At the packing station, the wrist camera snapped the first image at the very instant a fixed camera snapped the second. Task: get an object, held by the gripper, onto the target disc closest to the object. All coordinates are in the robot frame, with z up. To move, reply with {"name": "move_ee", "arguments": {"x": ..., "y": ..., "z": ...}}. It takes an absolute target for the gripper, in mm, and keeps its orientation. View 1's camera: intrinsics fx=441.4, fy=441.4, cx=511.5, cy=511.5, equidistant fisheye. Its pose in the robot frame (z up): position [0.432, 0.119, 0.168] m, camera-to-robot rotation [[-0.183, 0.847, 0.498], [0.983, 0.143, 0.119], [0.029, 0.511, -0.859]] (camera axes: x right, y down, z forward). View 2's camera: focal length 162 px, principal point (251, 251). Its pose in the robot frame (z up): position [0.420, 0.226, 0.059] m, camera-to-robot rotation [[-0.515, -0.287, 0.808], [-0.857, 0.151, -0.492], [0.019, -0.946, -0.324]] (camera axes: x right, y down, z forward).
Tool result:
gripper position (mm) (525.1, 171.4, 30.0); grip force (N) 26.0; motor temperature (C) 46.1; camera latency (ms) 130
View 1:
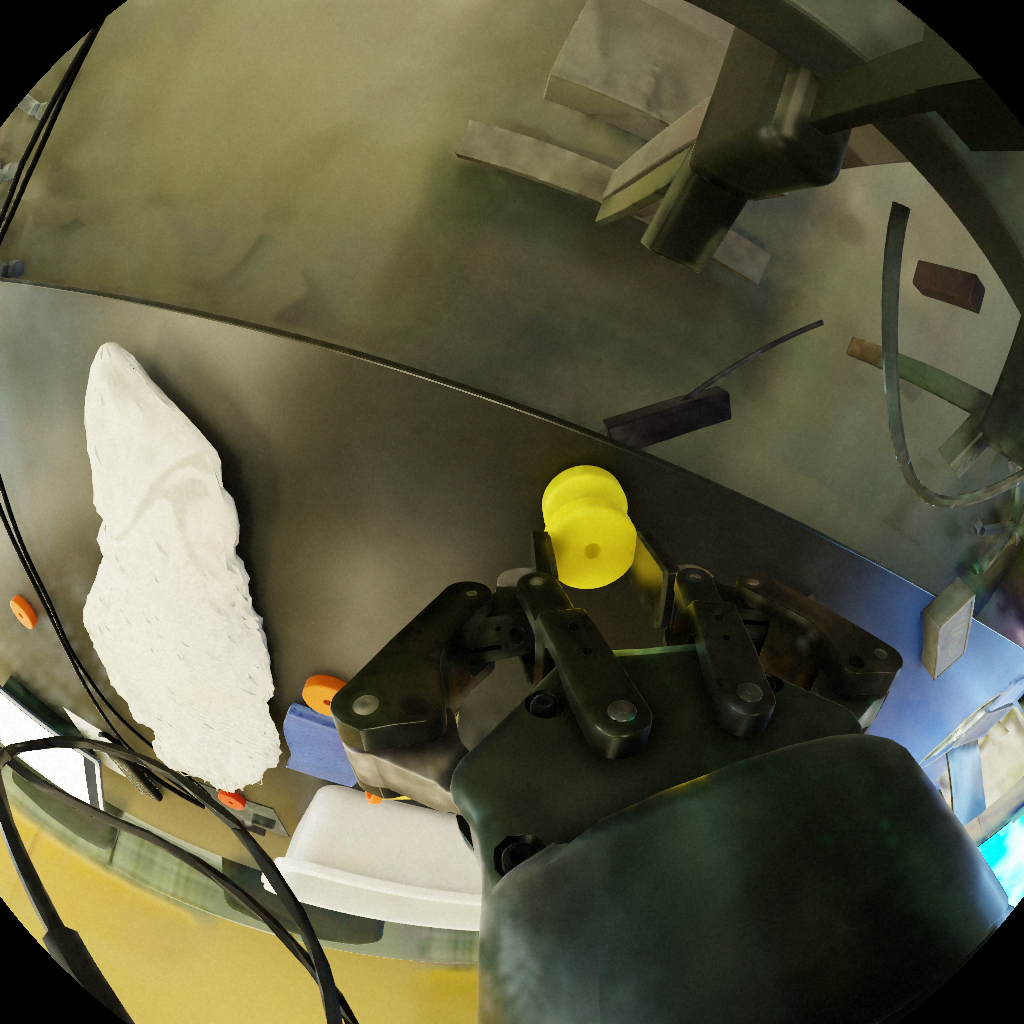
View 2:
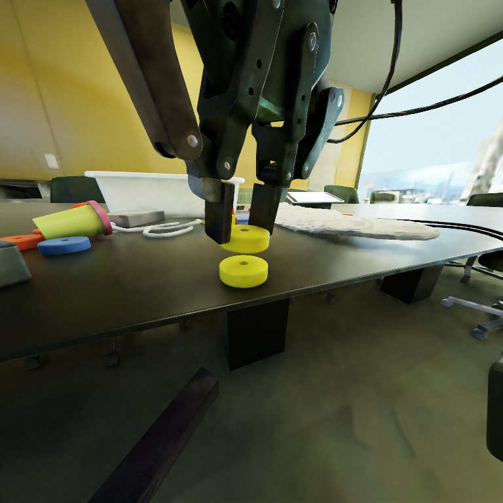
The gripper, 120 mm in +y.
{"name": "move_ee", "arguments": {"x": 525.1, "y": 291.4, "z": 30.0}}

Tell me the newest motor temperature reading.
46.1 C

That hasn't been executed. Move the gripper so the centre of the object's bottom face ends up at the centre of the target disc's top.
{"name": "move_ee", "arguments": {"x": 522.5, "y": 172.8, "z": 16.3}}
